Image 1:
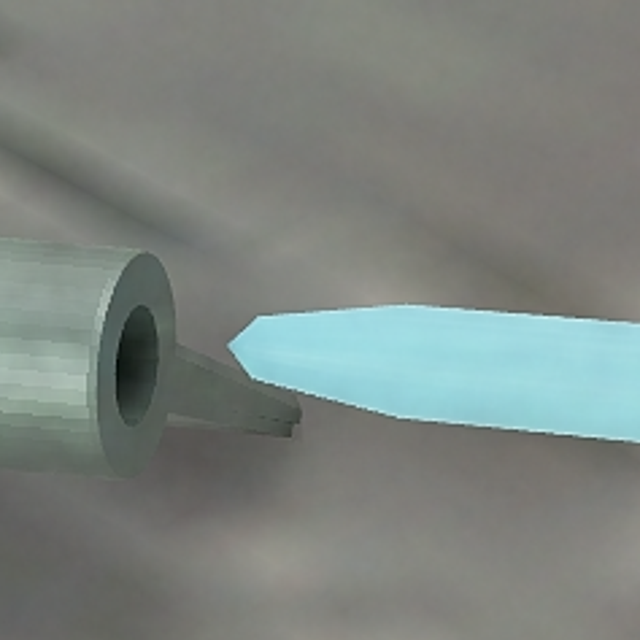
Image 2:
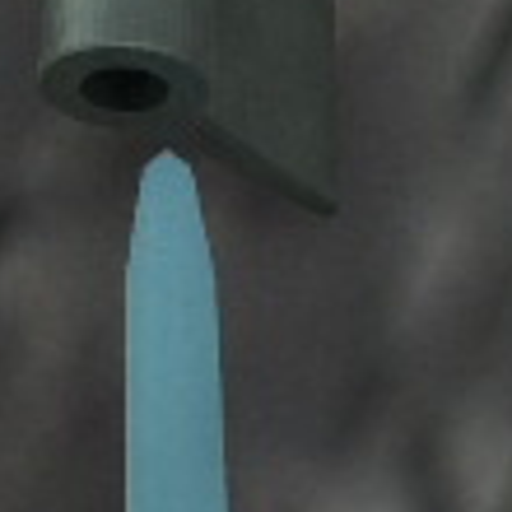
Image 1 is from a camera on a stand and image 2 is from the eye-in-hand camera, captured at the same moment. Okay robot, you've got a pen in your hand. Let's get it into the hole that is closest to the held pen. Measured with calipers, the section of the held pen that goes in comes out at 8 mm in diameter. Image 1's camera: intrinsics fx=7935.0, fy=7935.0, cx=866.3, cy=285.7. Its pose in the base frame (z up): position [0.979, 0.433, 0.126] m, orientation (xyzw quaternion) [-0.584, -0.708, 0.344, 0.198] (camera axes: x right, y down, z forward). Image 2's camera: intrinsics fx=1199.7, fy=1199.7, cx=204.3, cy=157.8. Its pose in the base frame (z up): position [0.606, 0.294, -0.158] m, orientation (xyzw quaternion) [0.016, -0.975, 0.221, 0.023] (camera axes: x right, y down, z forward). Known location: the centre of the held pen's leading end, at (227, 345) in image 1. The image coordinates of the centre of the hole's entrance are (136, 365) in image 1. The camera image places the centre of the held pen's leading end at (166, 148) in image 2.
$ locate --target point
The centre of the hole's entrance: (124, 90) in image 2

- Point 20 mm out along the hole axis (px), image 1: (403, 389)
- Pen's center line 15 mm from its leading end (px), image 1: (431, 363)
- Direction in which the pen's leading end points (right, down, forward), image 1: [-0.98, -0.09, 0.17]
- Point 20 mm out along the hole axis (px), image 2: (113, 290)
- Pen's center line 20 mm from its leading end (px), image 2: (171, 358)
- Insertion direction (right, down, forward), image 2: [0.02, -0.90, 0.43]
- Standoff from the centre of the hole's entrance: 0.0053 m
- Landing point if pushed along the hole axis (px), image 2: (168, 99)
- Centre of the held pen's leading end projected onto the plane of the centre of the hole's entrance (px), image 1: (158, 339)
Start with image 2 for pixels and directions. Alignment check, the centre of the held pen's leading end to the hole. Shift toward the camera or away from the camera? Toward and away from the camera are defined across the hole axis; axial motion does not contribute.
Toward
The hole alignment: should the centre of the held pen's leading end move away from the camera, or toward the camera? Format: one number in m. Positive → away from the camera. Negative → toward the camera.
-0.0013
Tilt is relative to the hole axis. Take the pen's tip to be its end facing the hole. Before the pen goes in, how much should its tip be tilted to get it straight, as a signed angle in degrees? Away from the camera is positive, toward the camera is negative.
+3.7°
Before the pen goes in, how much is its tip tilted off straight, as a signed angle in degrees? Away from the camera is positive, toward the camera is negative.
-3.7°
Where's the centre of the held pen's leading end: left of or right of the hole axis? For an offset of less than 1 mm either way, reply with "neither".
Right
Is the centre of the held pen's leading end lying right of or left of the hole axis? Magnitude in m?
0.0042 m right
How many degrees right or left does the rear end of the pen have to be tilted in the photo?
3.5° left.
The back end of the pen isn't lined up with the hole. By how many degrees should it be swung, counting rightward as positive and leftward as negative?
-3.5°
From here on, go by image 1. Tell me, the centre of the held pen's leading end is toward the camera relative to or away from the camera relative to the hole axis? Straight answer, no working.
Away
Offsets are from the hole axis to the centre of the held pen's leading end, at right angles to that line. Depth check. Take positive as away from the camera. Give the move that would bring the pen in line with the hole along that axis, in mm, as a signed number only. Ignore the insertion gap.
-3.9
